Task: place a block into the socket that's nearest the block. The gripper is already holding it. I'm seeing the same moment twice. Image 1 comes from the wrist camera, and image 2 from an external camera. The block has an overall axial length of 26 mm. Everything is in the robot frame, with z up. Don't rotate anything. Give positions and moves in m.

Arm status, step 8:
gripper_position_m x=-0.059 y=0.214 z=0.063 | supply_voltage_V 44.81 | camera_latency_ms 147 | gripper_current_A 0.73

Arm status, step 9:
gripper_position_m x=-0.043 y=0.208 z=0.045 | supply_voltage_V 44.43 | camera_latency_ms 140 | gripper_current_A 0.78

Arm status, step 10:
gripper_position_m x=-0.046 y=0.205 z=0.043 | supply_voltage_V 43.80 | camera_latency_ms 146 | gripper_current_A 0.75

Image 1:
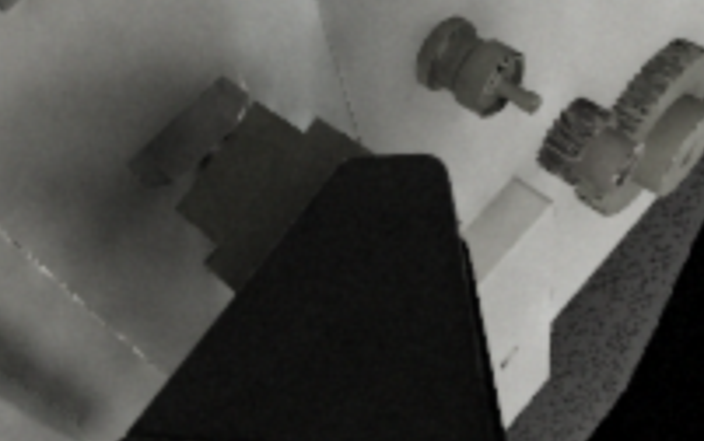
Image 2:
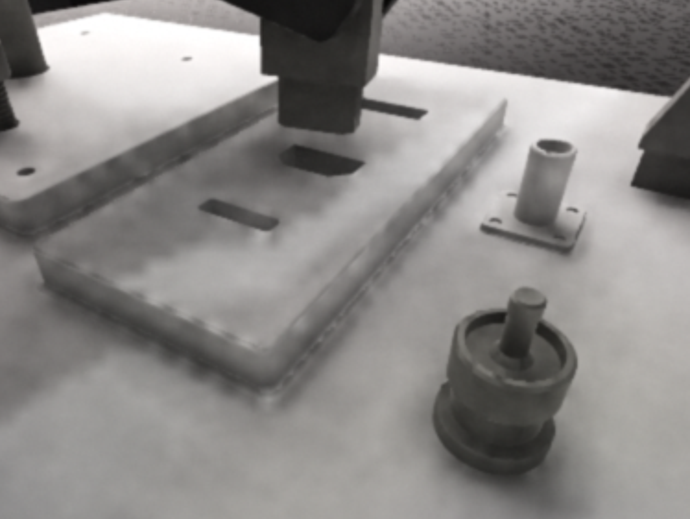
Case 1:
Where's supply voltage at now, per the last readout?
43.80 V
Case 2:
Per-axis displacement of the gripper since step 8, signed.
x=0.013 y=-0.009 z=-0.020
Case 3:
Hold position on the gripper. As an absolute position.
x=-0.046 y=0.205 z=0.043
